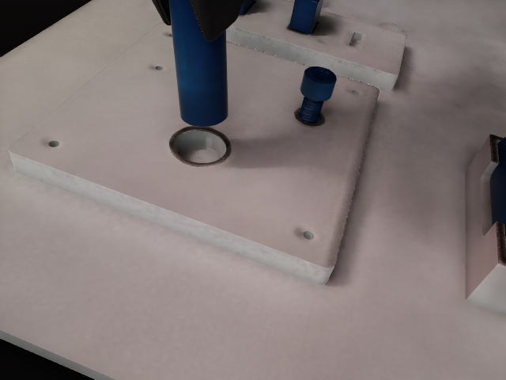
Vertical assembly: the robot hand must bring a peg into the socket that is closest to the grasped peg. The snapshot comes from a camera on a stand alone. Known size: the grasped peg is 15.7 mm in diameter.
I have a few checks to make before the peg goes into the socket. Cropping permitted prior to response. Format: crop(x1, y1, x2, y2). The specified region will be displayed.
crop(70, 0, 320, 250)
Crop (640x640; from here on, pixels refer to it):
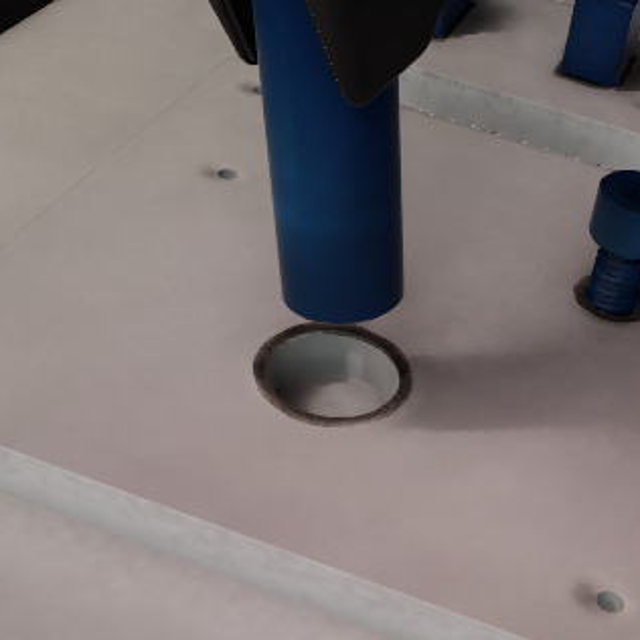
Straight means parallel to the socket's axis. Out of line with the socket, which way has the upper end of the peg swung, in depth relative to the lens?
Away from the lens
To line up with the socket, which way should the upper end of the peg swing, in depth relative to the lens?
Toward the lens
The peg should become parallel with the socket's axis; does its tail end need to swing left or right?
Right
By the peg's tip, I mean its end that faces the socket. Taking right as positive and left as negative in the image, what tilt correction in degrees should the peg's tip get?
-7.7°
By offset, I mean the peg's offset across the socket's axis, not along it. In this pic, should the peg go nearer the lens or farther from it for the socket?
Farther
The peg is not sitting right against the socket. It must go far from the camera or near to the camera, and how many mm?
Far from the camera, by 3 mm.
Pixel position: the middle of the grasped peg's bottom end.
(343, 294)
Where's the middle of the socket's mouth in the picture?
(333, 372)
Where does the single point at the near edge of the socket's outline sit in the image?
(329, 417)
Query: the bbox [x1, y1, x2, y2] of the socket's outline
[267, 330, 399, 418]
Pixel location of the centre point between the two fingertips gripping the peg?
(333, 52)
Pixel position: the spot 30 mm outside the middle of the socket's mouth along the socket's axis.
(350, 185)
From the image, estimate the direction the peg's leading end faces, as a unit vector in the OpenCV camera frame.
[-0.01, 0.77, 0.63]
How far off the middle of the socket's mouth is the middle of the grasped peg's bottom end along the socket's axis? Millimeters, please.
16 mm
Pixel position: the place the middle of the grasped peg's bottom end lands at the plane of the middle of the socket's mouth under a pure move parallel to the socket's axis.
(334, 387)
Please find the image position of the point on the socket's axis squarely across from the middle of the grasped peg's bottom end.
(342, 280)
